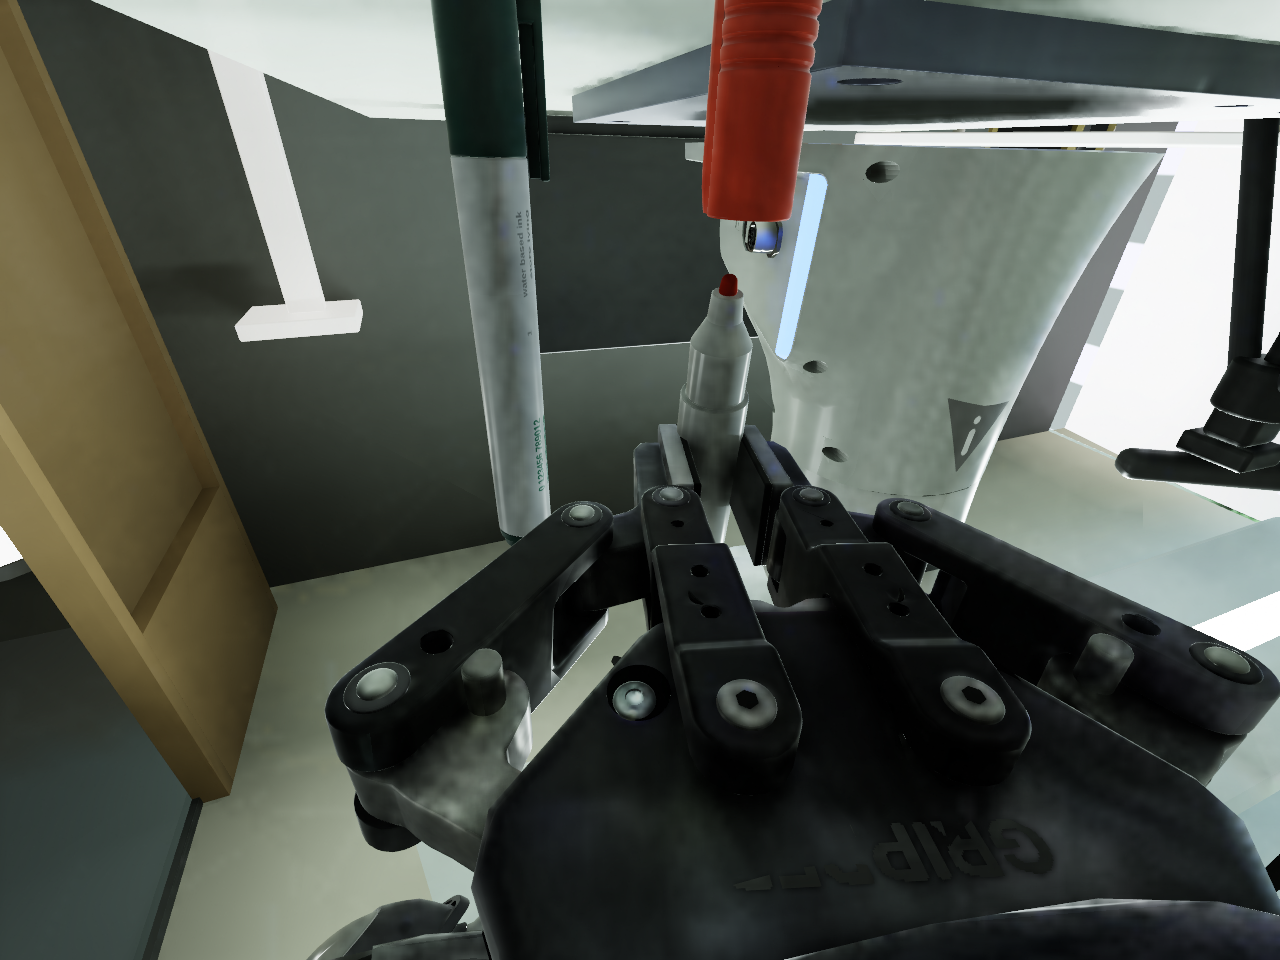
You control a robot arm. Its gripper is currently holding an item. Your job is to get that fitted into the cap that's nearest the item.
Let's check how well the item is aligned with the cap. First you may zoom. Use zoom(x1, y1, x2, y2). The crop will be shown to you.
zoom(630, 150, 910, 430)
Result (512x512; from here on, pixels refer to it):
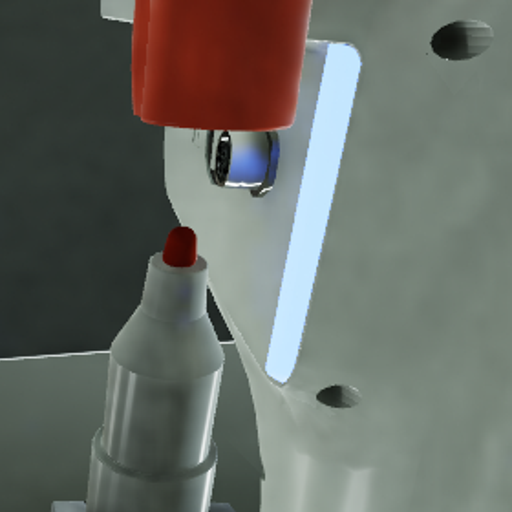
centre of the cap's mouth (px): (215, 121)
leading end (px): (183, 227)
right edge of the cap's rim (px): (283, 123)
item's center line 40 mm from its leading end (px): (147, 504)
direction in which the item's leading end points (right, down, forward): [0.02, -0.75, -0.66]
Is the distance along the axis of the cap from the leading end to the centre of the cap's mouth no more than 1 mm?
no
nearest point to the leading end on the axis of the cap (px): (204, 231)
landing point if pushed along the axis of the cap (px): (192, 119)
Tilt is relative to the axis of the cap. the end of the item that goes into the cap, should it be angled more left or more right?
left
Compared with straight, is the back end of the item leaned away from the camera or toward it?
Away from the camera
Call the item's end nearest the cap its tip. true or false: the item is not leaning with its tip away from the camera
true
